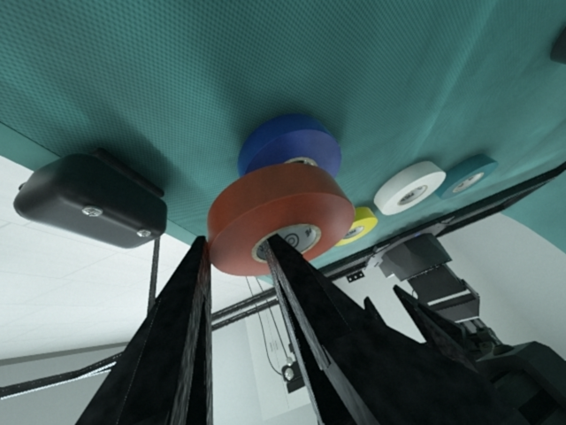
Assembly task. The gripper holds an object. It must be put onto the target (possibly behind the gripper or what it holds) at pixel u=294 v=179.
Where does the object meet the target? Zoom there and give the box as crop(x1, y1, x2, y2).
crop(90, 0, 400, 310)
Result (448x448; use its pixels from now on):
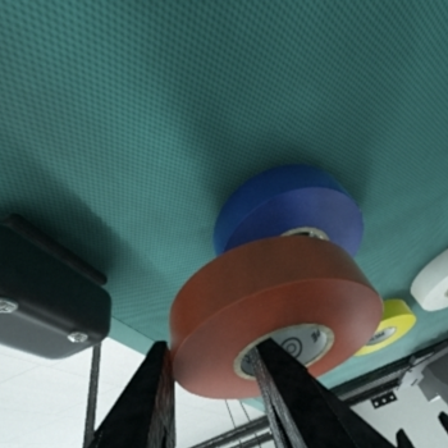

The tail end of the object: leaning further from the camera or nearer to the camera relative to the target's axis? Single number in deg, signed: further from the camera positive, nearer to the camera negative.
-2.8

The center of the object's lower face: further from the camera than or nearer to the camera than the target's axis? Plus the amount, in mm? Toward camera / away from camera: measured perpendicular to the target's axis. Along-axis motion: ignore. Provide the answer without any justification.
Nearer, 9.0 mm

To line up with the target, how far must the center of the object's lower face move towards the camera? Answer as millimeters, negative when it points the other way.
-9.0

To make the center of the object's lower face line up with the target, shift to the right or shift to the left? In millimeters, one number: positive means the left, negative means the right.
-19.5

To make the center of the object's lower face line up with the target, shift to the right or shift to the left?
Right

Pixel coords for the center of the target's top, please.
(295, 259)

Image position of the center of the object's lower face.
(271, 314)

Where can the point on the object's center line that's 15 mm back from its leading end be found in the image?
(282, 346)

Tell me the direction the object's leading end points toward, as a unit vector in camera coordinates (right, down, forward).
[-0.29, -0.76, 0.58]

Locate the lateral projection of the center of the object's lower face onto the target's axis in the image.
(318, 305)

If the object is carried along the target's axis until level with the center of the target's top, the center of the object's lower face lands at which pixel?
(252, 265)

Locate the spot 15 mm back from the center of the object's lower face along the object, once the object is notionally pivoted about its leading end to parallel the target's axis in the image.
(283, 346)

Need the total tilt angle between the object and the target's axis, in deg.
2.8 deg
